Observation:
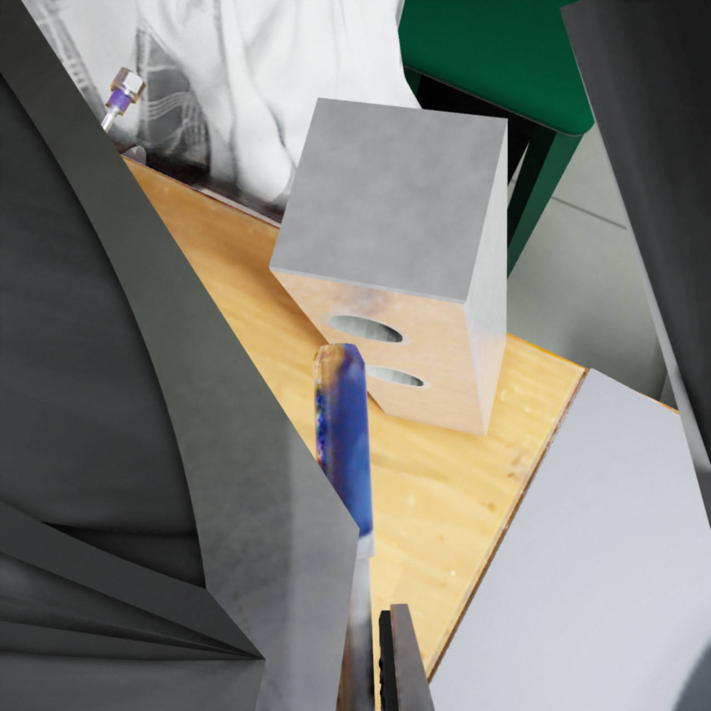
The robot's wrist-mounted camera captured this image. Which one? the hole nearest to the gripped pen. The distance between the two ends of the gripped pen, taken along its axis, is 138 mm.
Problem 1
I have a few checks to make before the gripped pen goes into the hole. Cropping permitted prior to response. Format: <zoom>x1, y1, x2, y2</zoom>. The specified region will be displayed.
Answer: <zoom>190, 210, 510, 530</zoom>
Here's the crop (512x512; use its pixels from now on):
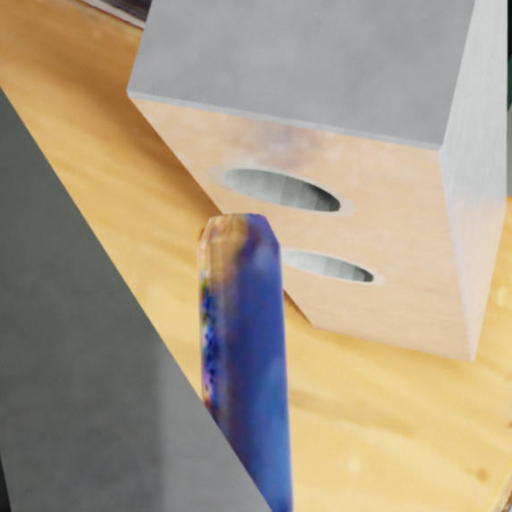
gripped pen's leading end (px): [238, 217]
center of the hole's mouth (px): [281, 191]
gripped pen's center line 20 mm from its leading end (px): [243, 359]
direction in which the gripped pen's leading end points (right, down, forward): [-0.04, -0.99, 0.12]
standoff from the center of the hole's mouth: 5.1 mm
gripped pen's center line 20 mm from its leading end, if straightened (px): [202, 353]
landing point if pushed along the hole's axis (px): [246, 183]
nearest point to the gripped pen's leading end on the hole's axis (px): [272, 225]
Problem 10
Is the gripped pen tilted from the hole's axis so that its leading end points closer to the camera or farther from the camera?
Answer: closer
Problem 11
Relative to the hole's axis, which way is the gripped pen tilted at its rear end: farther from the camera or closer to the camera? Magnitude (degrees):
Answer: 5 deg farther
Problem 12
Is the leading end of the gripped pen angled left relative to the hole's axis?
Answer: yes
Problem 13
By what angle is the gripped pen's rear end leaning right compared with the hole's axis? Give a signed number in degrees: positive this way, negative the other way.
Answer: 16
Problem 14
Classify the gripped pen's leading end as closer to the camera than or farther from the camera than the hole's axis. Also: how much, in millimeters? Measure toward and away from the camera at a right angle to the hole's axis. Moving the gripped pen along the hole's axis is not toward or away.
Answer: 0.5 mm farther
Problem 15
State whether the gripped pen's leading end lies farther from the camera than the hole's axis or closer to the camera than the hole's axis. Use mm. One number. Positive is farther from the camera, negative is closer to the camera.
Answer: 0.5
